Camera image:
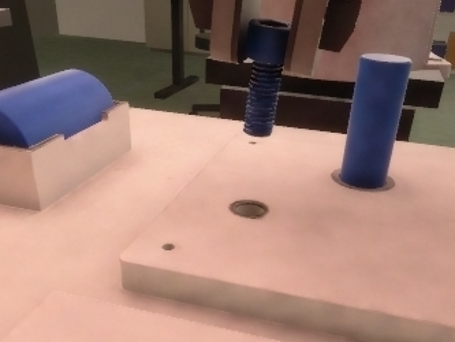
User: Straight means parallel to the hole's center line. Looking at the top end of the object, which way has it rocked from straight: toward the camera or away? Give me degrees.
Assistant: Toward the camera, 5°
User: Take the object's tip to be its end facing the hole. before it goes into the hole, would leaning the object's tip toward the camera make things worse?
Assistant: no
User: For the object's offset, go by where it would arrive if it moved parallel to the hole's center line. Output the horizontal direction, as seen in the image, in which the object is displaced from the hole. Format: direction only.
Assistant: right
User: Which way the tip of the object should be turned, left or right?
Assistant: It should be turned to the right.
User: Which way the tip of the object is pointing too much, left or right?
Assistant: It points too much to the left.
